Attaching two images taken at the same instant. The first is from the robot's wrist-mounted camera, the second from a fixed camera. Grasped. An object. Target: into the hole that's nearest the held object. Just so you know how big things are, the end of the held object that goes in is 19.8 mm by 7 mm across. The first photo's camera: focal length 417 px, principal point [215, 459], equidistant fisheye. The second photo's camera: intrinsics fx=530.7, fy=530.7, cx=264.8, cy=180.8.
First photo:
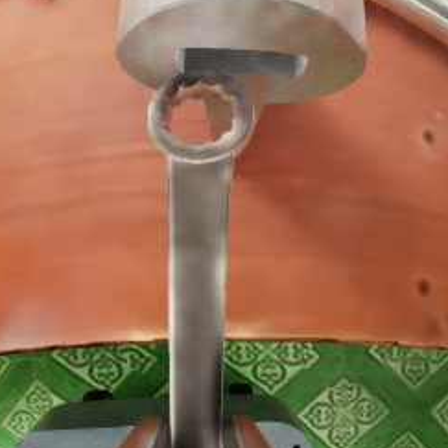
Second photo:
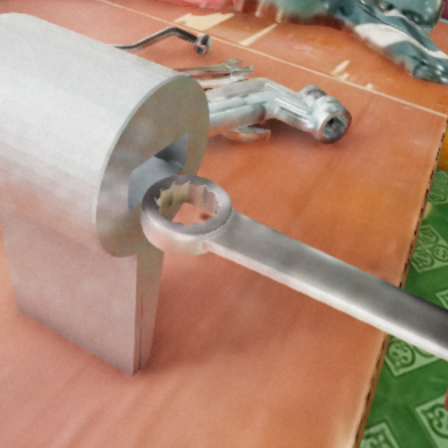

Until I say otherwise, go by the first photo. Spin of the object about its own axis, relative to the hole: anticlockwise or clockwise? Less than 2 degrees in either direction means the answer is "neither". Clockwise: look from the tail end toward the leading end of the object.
Anticlockwise
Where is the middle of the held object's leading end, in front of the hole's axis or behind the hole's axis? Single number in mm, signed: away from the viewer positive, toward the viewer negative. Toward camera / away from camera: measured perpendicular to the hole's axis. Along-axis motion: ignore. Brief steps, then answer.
The first photo: leading end at [202, 75], hole at [241, 62]
The second photo: leading end at [149, 195], hole at [160, 169]
Let g be the gap along the axis, d the offset away from the first photo's camera, and s the offset to the right in the first photo
s ≈ -7.0 mm
In the first photo it looks 2.9 mm out along the axis: 0.87 g + 0.48 d + 0.02 s = 2.9
In the second photo it looks 6.3 mm across the axis (down is positive): 0.78 d - 0.63 s = 6.3
Solving: g = 2.2 mm, d = 2.4 mm
So: 2.4
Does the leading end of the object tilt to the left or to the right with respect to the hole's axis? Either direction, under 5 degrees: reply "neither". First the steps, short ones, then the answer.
Leading end at [202, 75]
50 mm back along its center line: [196, 320]
If it were straight, that would be at [194, 320]
The difference has a component of 2.1 px to the right
At about 5.27 px/mm, that's 2.1 / 5.27 = 0.4 mm
Its tail end leans asin(0.4 / 50) = 0° that way
So: neither
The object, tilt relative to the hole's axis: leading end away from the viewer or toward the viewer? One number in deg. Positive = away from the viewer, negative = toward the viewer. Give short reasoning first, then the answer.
If it were straight, the object would be seen about 63° from end-on
It's seen about 64° from end-on
Its tail end leans 64 - 63 = 1° away from the viewer, so its leading end points toward the viewer
So: -1
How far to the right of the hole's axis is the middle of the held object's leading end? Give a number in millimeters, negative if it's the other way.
-7.0
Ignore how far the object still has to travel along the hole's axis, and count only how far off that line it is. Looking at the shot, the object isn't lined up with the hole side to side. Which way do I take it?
Right
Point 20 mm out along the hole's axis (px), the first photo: [238, 153]
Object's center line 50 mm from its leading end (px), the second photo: [357, 293]
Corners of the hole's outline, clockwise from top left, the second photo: [129, 173], [189, 130], [185, 167], [127, 213]
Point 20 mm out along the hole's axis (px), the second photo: [235, 203]
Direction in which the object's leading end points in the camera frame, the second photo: [-0.89, -0.38, 0.25]
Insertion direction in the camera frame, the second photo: [-0.89, -0.38, 0.26]
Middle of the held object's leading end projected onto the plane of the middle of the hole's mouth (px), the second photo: [141, 192]
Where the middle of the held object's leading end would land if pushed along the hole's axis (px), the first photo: [202, 66]
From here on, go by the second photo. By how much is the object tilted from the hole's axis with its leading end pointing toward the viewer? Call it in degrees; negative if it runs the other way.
1
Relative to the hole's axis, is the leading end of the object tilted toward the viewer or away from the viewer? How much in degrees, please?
Toward, 1 degree
